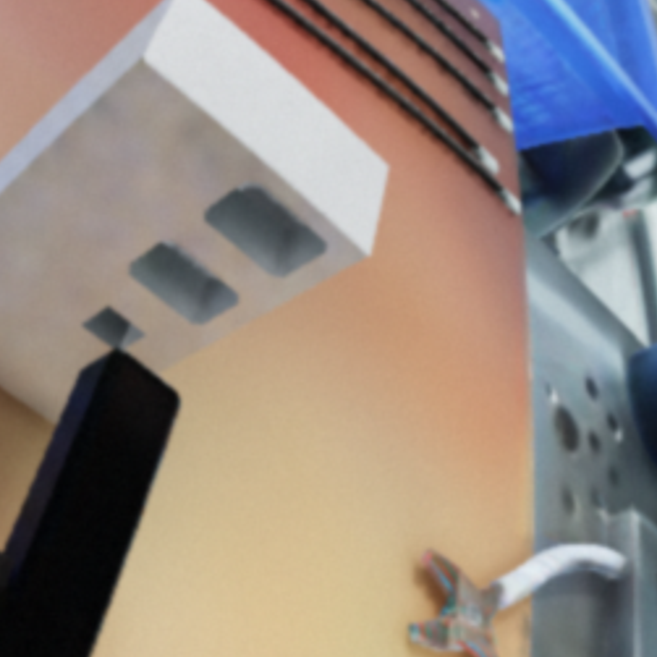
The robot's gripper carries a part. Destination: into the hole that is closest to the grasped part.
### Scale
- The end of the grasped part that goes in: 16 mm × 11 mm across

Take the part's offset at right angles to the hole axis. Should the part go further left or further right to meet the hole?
right
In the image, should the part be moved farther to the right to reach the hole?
Yes
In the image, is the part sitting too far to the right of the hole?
No
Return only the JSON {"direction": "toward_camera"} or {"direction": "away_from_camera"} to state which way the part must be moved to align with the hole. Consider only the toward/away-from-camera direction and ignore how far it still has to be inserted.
{"direction": "away_from_camera"}
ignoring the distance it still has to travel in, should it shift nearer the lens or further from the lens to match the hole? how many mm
further from the lens, 3.5 mm
